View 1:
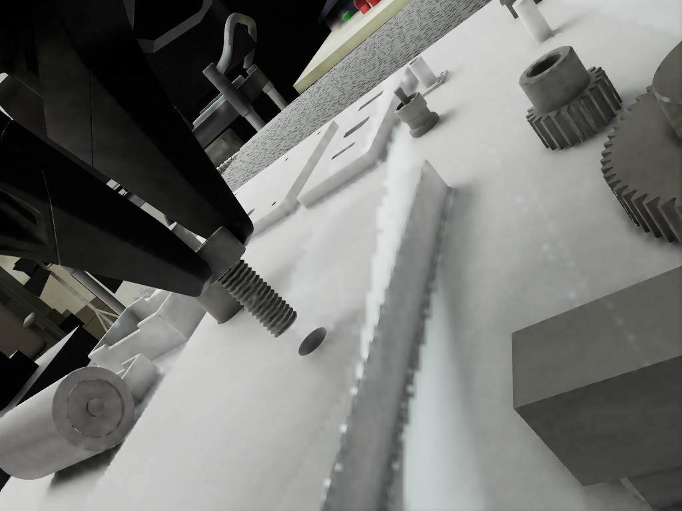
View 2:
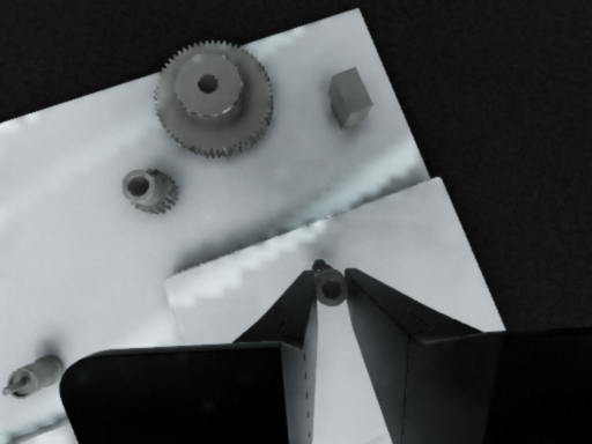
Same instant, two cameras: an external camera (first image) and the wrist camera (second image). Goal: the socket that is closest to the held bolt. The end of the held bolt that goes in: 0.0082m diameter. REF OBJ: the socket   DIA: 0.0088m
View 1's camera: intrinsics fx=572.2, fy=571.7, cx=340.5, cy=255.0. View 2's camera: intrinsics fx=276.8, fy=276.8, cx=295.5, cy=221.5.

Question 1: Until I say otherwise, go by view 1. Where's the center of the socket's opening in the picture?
[312, 340]
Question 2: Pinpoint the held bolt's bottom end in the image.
[286, 325]
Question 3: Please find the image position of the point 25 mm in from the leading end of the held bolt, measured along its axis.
[213, 253]
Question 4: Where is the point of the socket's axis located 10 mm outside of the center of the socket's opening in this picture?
[285, 314]
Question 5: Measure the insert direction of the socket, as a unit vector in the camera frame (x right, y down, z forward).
[0.64, 0.69, 0.34]
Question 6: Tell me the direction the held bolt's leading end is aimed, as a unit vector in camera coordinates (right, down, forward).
[0.68, 0.71, 0.20]
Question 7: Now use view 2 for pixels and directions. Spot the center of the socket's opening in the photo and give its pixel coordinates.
[321, 267]
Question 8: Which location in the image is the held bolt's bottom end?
[325, 273]
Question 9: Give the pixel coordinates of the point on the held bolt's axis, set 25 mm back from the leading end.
[330, 287]
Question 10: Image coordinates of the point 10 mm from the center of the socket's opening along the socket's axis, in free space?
[324, 269]
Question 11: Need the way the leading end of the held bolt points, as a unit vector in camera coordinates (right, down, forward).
[0.03, -0.03, 1.00]
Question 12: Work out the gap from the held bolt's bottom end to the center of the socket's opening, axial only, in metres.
0.0072 m
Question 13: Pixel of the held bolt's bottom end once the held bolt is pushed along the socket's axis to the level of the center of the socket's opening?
[323, 271]
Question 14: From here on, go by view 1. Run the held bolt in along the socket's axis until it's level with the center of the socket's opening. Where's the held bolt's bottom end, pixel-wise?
[305, 344]
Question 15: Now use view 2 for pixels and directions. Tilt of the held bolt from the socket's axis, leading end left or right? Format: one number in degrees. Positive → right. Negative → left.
+3
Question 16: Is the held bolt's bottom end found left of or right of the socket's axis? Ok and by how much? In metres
right, 0.0010 m
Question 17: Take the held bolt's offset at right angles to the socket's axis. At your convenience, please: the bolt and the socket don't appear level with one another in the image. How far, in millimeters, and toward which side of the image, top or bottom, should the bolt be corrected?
Toward the top, 2.0 mm
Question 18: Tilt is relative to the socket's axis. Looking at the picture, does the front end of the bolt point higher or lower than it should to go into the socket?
higher
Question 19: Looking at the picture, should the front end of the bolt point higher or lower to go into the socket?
lower
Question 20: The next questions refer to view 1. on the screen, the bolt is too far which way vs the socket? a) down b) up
a
